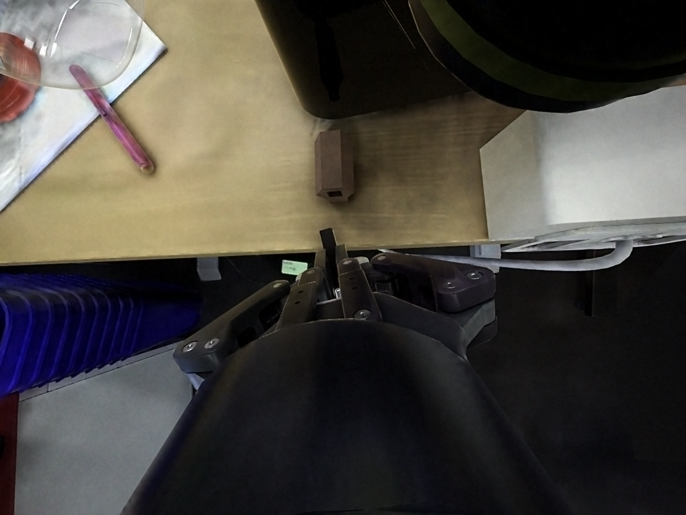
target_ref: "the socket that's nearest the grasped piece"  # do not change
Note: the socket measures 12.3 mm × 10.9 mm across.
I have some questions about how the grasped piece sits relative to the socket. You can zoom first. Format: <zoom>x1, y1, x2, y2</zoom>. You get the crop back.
<zoom>220, 110, 380, 270</zoom>
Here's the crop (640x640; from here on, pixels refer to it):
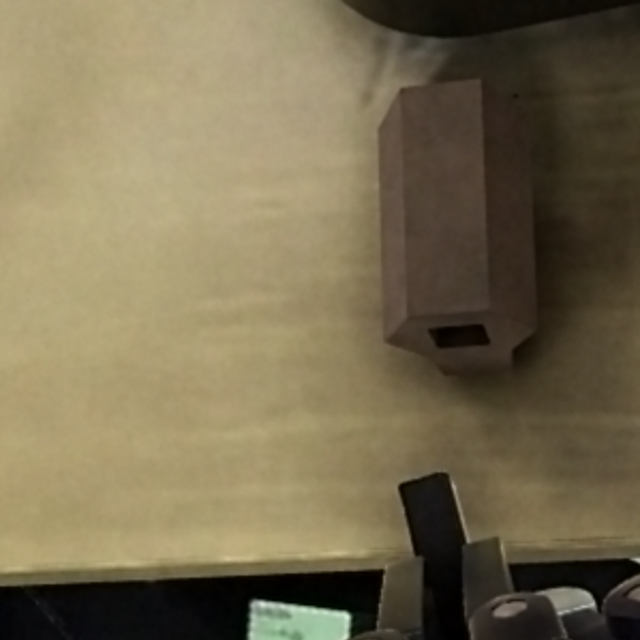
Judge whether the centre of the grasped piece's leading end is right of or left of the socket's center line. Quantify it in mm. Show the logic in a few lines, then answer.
Leading end at (425, 482), socket at (459, 336)
Gap along the axis ≈ 29.6 mm
Pushed straight in, it lands at (421, 326)
Its miss has a component of 38.3 px left
Scale that way ≈ 5.27 px/mm
Offset = 38.3 / 5.27 = 7.3 mm
Answer: Left, 7.3 mm
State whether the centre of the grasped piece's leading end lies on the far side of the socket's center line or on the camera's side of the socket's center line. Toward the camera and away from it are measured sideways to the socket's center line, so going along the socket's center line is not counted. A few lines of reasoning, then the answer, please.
Leading end at (425, 482), socket at (459, 336)
Gap along the axis ≈ 29.6 mm
Pushed straight in, it lands at (421, 326)
Its miss has a component of 11.1 px towards the camera
Scale that way ≈ 1.81 px/mm
Offset = 11.1 / 1.81 = 6.1 mm
Answer: Camera's side
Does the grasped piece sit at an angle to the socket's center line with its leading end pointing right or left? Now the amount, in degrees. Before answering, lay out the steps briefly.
Leading end at (425, 482)
20 mm back along its center line: (452, 586)
If it were straight, that would be at (429, 591)
The difference has a component of 23.8 px right
At about 5.51 px/mm, that's 23.8 / 5.51 = 4.3 mm
Its back end leans asin(4.3 / 20) = 12° that way, so its leading end points left
Answer: Left, 12°
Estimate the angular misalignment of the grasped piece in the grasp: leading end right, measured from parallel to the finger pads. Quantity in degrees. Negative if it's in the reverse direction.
-1
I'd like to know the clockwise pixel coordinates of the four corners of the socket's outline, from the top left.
(425, 328), (483, 323), (491, 344), (438, 349)
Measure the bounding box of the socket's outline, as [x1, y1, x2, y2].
[425, 323, 491, 349]
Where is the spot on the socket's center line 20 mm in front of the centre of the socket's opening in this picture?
(463, 438)
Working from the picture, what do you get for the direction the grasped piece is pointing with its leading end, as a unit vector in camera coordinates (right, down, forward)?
[-0.25, -0.95, 0.16]
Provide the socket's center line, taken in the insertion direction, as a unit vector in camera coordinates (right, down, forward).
[-0.04, -1.00, 0.09]
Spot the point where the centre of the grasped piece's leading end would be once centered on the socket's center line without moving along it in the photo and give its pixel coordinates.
(464, 488)
